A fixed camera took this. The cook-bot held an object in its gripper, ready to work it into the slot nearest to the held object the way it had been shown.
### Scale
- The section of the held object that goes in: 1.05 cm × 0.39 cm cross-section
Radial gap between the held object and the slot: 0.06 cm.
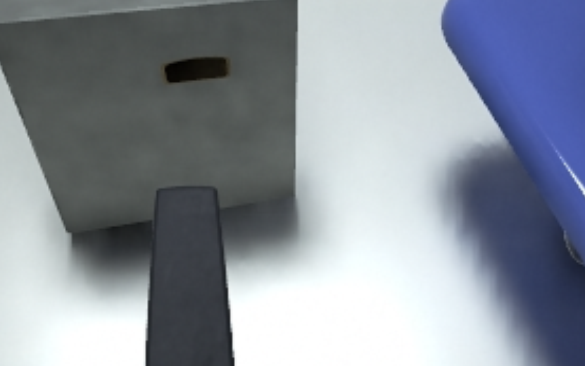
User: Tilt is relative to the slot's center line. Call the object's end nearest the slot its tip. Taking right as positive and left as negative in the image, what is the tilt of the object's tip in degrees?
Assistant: 9°
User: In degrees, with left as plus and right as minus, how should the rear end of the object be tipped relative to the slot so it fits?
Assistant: -9°
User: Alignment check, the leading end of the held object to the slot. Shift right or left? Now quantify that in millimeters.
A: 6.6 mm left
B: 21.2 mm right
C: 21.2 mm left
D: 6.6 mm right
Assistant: D
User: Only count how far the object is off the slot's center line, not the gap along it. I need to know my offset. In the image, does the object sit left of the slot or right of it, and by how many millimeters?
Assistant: Left of it, 6.6 mm
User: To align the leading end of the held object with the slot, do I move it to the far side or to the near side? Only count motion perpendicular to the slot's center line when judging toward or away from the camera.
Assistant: far side
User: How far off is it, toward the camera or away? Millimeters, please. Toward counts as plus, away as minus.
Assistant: +4.1 mm
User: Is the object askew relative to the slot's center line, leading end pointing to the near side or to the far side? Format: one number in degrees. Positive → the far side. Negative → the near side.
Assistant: -3
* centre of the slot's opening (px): [196, 69]
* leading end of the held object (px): [187, 188]
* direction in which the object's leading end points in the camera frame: [-0.15, -0.85, 0.50]
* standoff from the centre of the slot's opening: 32.8 mm
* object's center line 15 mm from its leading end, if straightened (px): [204, 261]
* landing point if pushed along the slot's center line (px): [156, 58]
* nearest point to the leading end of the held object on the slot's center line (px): [231, 196]
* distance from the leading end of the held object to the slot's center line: 7.8 mm
